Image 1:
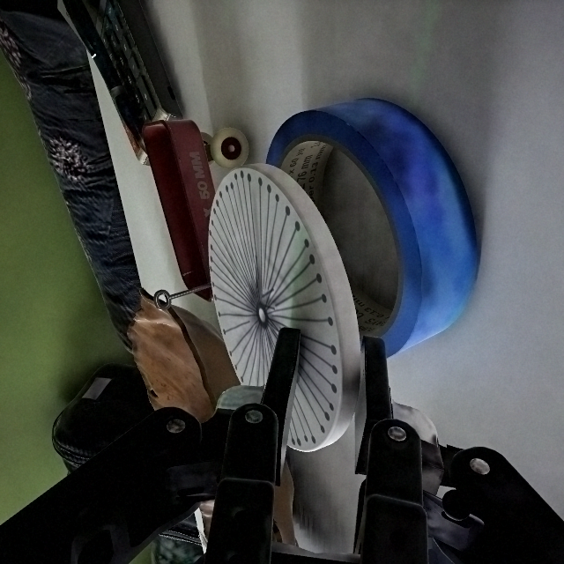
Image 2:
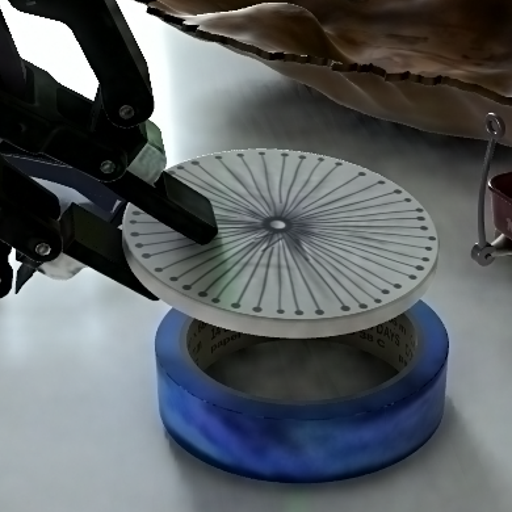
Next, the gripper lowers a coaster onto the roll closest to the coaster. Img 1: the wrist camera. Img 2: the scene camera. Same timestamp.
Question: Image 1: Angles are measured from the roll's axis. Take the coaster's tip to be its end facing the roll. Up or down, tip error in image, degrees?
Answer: Down 7°

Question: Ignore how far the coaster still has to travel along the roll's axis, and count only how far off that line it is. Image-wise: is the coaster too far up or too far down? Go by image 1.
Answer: Too far down

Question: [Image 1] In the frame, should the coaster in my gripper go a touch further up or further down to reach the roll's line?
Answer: up

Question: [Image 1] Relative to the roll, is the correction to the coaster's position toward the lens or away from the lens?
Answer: Toward the lens

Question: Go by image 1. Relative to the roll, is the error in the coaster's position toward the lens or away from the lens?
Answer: Away from the lens

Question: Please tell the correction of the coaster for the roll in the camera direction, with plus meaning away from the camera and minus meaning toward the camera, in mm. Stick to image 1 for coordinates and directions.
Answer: -6.9 mm
